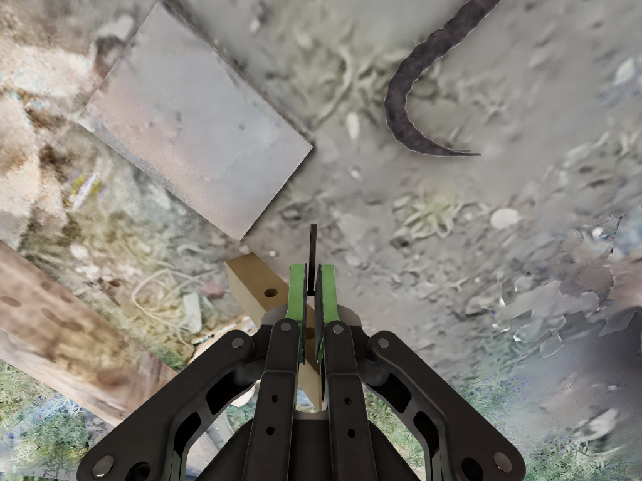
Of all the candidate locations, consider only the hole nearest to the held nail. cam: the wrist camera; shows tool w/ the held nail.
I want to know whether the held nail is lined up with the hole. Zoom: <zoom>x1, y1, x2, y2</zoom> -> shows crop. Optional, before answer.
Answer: <zoom>250, 220, 390, 360</zoom>
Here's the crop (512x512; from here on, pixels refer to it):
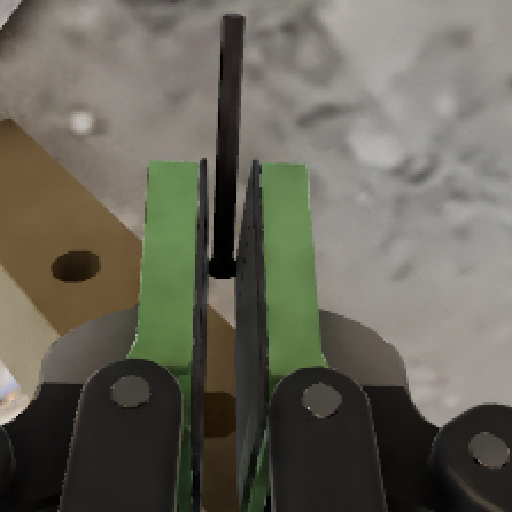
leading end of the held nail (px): (222, 270)
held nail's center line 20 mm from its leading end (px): (227, 154)
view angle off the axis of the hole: 44°
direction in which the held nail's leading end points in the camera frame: [-0.05, 0.95, 0.31]
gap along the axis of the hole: 31.0 mm
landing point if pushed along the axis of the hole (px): (228, 413)
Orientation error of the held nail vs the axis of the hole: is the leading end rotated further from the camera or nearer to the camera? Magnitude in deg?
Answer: 9° nearer
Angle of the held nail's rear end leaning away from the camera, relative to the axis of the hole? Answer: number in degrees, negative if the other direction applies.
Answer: 9
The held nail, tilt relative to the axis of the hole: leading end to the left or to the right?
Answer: left
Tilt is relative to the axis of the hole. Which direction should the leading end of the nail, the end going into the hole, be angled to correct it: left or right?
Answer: right
